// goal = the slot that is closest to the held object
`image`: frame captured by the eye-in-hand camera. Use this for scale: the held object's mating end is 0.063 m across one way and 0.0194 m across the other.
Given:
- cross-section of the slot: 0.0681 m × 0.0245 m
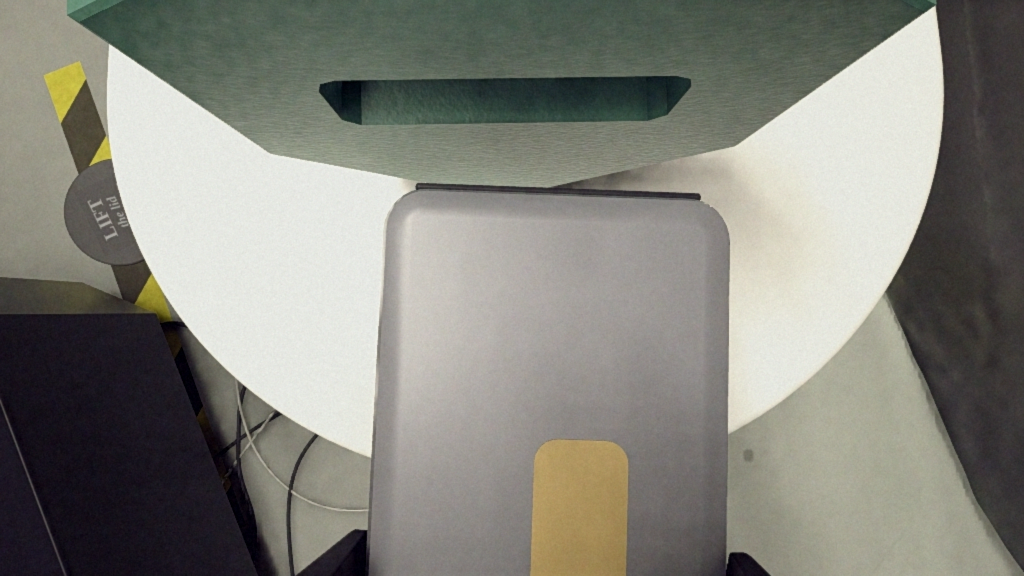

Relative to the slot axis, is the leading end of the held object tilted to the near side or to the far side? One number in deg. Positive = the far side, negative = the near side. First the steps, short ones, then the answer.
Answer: If it were straight, the held object would be seen about 79° from end-on
It's seen about 77° from end-on
Its back end leans 79 - 77 = 2° to the near side, so its leading end points to the far side
=> 2
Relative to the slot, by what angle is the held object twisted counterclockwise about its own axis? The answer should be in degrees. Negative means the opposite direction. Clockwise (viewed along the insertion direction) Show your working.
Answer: Across its leading end, its midline runs from (416, 190) to (694, 201)
Matched to the slot, that would run from (416, 190) to (693, 201)
So it's rolled about 1° counterclockwise
=> 1
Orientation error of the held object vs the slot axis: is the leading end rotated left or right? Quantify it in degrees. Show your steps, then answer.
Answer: Leading end at (555, 195)
50 mm back along its center line: (547, 460)
If it were straight, that would be at (562, 458)
The difference has a component of 15.2 px left
At about 5.33 px/mm, that's 15.2 / 5.33 = 2.9 mm
Its back end leans asin(2.9 / 50) = 3° that way, so its leading end points right
=> 3 deg right
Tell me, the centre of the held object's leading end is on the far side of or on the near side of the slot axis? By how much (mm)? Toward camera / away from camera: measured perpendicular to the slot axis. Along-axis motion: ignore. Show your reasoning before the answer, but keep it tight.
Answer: Leading end at (555, 195), slot at (505, 103)
Gap along the axis ≈ 18.5 mm
Pushed straight in, it lands at (553, 101)
Its miss has a component of 0.3 px to the near side
Scale that way ≈ 1.82 px/mm
Offset = 0.3 / 1.82 = 0.2 mm
=> 0.2 mm to the near side
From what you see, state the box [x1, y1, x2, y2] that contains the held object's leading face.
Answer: [410, 180, 707, 209]
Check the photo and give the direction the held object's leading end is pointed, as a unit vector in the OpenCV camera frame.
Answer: [0.04, -1.00, 0.07]
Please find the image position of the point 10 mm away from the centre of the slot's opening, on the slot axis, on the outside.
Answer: (507, 153)
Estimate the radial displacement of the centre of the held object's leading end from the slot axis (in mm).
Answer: 9.2
